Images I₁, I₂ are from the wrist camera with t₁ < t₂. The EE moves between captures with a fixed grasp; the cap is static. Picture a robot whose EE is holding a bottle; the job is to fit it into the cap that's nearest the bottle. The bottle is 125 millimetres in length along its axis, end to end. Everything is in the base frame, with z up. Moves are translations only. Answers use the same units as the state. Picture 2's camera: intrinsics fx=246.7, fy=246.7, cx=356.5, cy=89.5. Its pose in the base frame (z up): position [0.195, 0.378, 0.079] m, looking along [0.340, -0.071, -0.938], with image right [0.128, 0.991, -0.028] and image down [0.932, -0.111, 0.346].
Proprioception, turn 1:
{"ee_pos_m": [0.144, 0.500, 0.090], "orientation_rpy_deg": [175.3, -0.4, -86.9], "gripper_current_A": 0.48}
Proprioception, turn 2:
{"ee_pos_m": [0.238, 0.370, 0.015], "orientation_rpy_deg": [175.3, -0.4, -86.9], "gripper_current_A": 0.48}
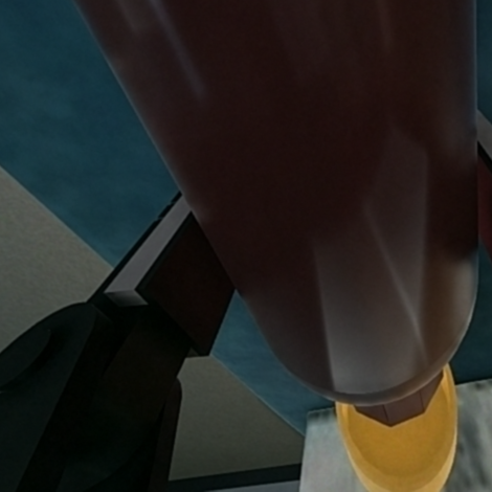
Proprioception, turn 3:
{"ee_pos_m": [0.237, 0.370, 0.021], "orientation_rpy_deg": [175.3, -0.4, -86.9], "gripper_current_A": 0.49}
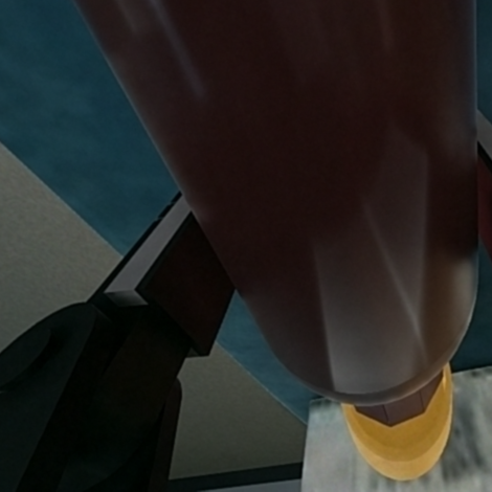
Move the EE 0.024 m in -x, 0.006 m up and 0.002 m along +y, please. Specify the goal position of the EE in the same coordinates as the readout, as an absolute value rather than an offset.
[0.213, 0.372, 0.027]
